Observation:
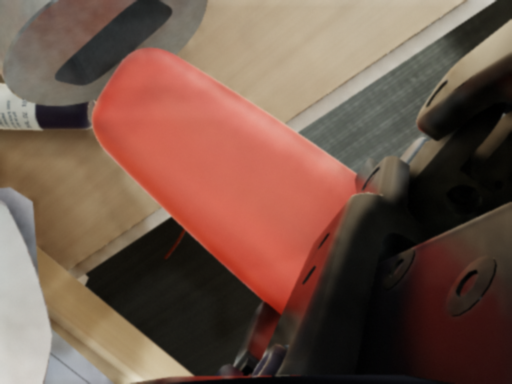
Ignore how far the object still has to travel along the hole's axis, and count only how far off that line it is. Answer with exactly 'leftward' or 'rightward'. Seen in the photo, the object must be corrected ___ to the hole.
rightward

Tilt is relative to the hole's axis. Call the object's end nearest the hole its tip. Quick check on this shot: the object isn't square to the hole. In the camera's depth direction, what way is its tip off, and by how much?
Away from the camera, 8.8°

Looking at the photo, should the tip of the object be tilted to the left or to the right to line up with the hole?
To the right.

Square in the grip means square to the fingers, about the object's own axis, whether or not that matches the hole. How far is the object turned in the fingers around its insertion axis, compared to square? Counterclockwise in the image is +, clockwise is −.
-4.6°

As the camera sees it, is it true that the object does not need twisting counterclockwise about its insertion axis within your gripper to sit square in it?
No

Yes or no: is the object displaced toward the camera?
No

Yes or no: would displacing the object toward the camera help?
Yes

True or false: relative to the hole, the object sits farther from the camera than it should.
True

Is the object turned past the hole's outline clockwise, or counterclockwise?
clockwise
